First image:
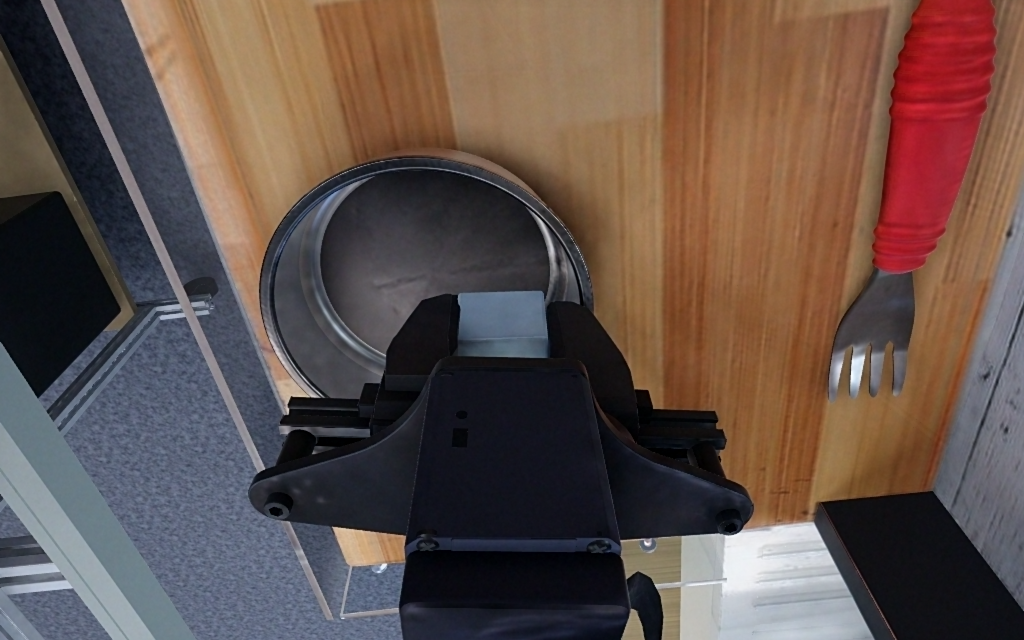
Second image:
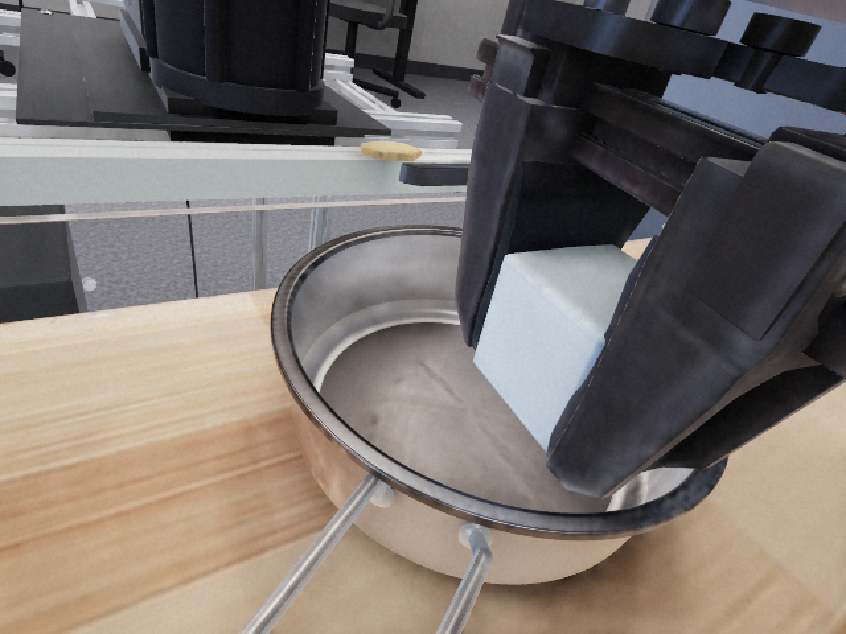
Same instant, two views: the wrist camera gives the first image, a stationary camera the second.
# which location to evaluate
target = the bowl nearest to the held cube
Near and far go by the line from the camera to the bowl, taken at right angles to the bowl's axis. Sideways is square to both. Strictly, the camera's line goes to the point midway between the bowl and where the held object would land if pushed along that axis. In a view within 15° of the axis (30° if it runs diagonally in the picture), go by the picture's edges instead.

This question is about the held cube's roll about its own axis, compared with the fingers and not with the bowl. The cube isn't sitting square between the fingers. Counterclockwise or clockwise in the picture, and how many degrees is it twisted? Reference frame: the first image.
Counterclockwise, 5°
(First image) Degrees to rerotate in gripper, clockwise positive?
+5°
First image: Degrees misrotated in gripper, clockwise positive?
-5°
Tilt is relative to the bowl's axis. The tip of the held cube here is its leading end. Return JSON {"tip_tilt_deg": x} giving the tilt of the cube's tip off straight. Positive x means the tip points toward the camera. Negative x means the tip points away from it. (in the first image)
{"tip_tilt_deg": 2}
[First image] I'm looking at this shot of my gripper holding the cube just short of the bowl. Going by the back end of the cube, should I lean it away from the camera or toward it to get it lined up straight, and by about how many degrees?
Toward the camera, 2°
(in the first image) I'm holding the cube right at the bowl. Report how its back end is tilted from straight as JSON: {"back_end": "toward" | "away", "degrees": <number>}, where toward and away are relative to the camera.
{"back_end": "away", "degrees": 2}
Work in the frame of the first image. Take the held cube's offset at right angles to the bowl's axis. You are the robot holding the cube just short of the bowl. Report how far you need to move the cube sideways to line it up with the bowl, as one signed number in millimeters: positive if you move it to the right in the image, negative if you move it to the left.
-21.5 mm
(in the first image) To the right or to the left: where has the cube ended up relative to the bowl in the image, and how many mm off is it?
To the right, 21.5 mm
